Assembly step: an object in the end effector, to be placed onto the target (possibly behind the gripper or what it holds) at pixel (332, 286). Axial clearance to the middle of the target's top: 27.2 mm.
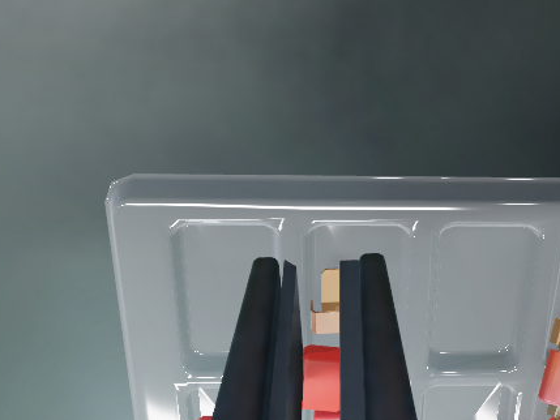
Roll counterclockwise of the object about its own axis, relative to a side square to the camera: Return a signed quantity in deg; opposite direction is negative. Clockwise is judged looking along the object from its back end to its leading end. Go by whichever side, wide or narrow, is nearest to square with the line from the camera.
-6

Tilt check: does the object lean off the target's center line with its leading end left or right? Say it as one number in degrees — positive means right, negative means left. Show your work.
Leading end at (323, 368)
10 mm back along its center line: (322, 409)
If it were straight, that would be at (323, 409)
The difference has a component of 1.6 px left
At about 6.29 px/mm, that's 1.6 / 6.29 = 0.3 mm
Its back end leans asin(0.3 / 10) = 2° that way, so its leading end points right
Answer: 2

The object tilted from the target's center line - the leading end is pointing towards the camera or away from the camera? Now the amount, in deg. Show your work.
If it were straight, the object would be seen about 40° from end-on
It's seen about 41° from end-on
Its back end leans 41 - 40 = 1° away from the camera, so its leading end points towards the camera
Answer: towards, 1°

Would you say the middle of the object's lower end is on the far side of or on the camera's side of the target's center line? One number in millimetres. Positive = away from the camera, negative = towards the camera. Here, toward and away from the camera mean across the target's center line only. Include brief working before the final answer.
Leading end at (323, 368), target at (332, 286)
Gap along the axis ≈ 27.2 mm
Pushed straight on, it lands at (321, 279)
Its miss has a component of 7.1 px towards the camera
Scale that way ≈ 4.21 px/mm
Offset = 7.1 / 4.21 = 1.7 mm
Answer: -1.7

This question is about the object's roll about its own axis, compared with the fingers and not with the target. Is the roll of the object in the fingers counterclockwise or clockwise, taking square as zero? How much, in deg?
clockwise, 10°
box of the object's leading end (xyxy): [295, 340, 351, 395]
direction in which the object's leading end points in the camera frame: [-0.04, -0.53, 0.85]
